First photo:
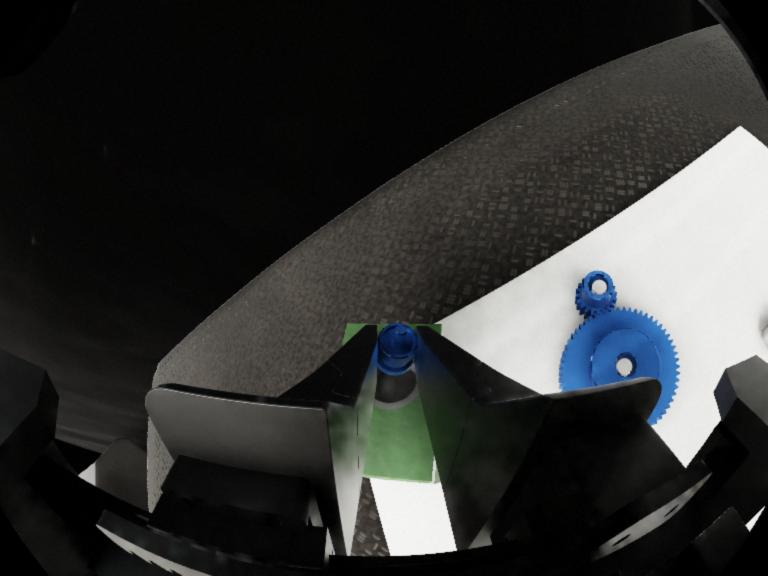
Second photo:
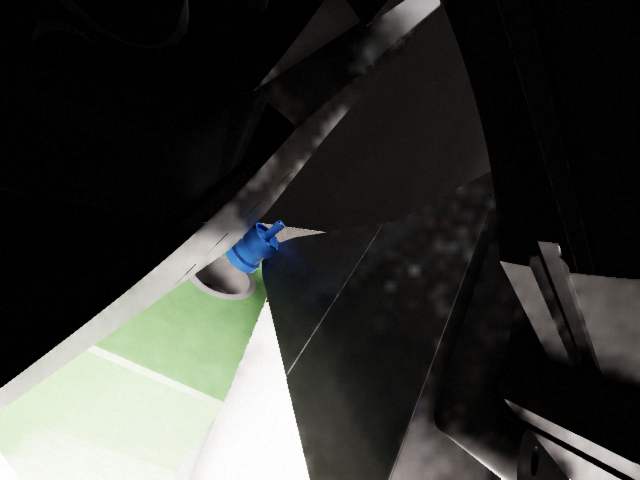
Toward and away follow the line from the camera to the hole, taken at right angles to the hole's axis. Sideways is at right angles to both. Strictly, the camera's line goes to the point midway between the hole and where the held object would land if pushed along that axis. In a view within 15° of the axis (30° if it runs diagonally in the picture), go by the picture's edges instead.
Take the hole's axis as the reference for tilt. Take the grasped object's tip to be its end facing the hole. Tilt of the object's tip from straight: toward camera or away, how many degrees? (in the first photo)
Away, 8°

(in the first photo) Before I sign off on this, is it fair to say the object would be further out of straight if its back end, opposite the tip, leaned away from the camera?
No

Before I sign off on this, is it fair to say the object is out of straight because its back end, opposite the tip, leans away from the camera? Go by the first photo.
No

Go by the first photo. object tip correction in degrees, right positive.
14

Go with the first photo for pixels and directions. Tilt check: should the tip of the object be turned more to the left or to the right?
right

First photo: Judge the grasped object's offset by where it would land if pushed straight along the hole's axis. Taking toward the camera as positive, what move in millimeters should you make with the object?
5 mm

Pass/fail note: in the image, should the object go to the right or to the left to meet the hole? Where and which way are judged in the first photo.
To the left

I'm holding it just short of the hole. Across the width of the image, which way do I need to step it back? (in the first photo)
To the left.

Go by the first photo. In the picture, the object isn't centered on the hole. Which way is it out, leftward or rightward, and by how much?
Rightward, 4 mm
